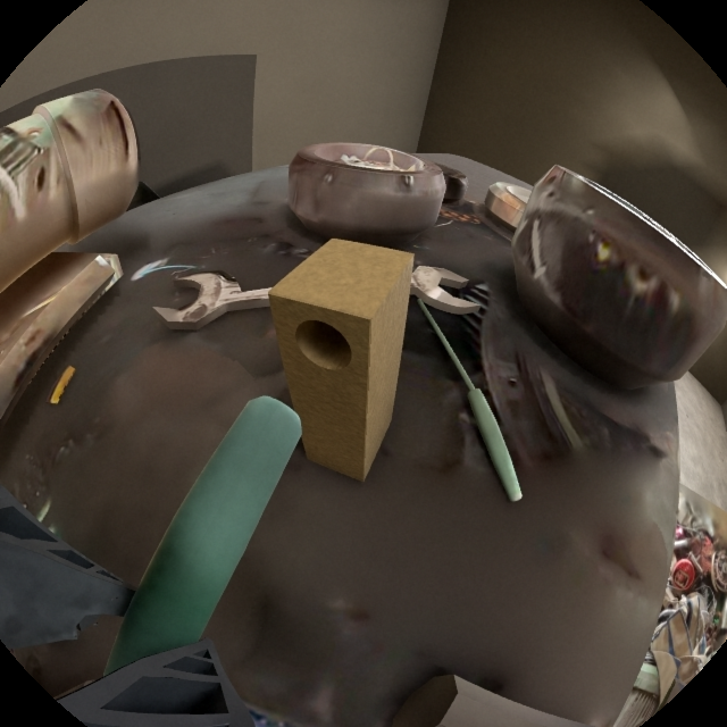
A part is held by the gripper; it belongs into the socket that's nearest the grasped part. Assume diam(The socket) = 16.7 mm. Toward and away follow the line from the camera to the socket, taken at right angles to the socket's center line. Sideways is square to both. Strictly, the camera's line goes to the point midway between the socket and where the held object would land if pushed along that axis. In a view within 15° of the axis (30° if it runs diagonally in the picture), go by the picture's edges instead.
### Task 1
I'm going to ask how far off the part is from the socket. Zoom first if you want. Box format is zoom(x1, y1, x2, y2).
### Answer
zoom(120, 310, 480, 670)
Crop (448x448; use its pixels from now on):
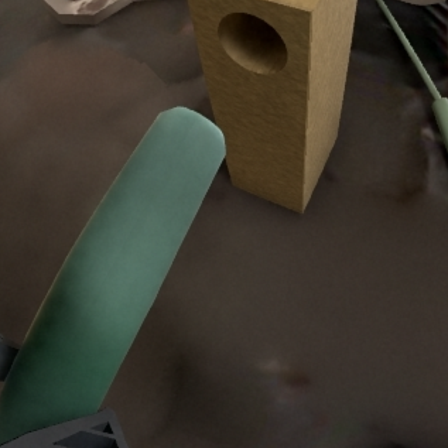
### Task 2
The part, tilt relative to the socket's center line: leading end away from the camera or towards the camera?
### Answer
towards
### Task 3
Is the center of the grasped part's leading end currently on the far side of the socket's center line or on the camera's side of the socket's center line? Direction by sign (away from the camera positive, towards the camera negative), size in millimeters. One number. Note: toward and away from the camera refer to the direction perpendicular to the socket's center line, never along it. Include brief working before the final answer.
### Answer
Leading end at (201, 119), socket at (251, 44)
Gap along the axis ≈ 20.6 mm
Pushed straight in, it lands at (252, 48)
Its miss has a component of 1.9 px away from the camera
Scale that way ≈ 2.95 px/mm
Offset = 1.9 / 2.95 = 0.6 mm
So: 0.6
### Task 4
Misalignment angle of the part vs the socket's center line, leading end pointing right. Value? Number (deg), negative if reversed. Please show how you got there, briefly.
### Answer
Leading end at (201, 119)
50 mm back along its center line: (69, 357)
If it were straight, that would be at (45, 357)
The difference has a component of 22.3 px right
At about 6.44 px/mm, that's 22.3 / 6.44 = 3.5 mm
Its rear end leans asin(3.5 / 50) = 4° that way, so its leading end points left
So: -4
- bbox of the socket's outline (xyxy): [217, 12, 287, 74]
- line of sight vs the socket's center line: 51°
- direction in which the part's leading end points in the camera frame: [0.39, -0.76, 0.52]
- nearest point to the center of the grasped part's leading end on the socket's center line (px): (199, 115)
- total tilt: 9°
